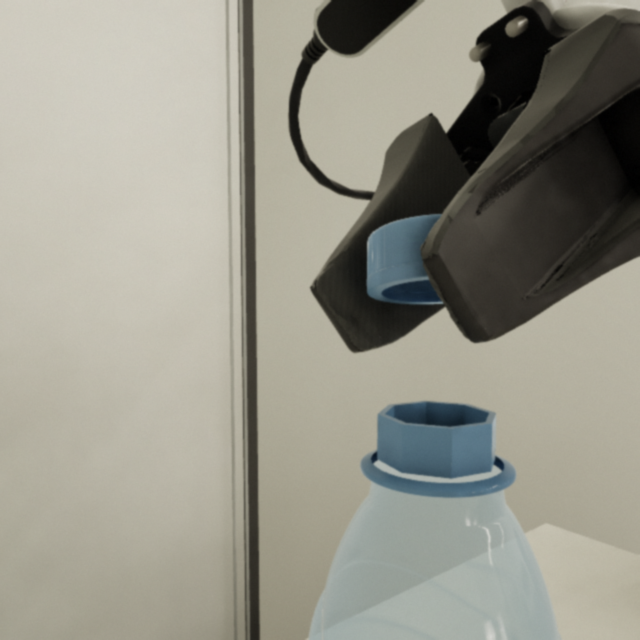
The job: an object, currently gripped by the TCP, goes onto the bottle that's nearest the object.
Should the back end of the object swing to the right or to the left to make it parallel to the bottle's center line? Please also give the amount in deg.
Right, 3°

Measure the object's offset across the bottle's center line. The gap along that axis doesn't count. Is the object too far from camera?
Yes

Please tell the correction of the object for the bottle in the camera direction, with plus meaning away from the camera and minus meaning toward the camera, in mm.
-7.8 mm

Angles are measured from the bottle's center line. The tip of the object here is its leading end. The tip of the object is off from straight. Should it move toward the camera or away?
away

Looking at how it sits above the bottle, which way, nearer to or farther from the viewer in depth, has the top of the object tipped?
Away from the viewer

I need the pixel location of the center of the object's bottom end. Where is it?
(437, 291)

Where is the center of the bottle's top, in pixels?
(436, 413)

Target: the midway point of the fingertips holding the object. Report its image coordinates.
(396, 313)

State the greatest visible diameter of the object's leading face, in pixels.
143 px

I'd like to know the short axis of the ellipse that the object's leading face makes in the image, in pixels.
29 px

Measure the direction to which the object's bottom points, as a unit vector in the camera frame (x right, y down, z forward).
[0.01, 0.99, -0.16]

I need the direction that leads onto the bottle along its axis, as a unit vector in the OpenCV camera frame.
[0.00, 1.00, 0.08]

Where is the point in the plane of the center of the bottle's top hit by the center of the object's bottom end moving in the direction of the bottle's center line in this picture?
(435, 405)
